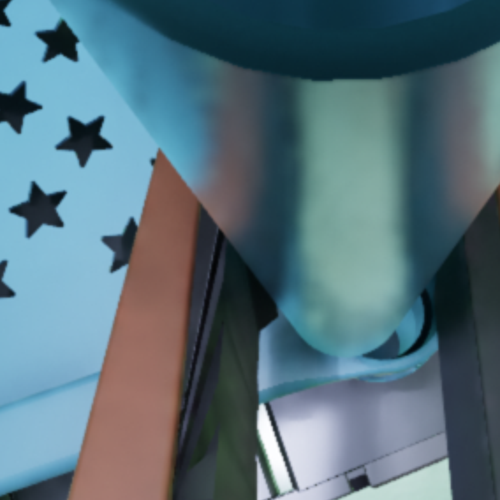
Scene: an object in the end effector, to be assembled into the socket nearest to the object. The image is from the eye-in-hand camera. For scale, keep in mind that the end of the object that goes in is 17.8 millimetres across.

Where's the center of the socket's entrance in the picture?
(382, 295)

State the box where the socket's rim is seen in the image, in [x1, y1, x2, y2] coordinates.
[319, 234, 445, 359]

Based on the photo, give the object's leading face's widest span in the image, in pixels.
116

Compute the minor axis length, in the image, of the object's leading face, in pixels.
115

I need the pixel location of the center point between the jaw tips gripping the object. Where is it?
(349, 233)

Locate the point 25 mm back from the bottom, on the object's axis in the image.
(345, 267)

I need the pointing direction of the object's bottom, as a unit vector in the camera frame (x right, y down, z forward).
[0.00, 0.25, 0.97]

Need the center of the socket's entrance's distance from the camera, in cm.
12.2 cm

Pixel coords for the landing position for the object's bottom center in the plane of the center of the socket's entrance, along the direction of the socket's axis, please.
(345, 300)

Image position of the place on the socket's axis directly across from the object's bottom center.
(383, 293)

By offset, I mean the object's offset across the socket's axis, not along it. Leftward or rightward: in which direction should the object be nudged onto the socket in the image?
Rightward

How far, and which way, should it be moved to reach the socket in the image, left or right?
5.7 mm right

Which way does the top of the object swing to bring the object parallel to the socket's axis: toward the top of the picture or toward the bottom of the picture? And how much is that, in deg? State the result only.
1.1° up

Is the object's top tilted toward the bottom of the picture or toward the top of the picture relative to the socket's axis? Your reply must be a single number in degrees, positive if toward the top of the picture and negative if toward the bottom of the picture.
-1.1

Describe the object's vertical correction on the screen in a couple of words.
Move it up

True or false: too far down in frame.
True
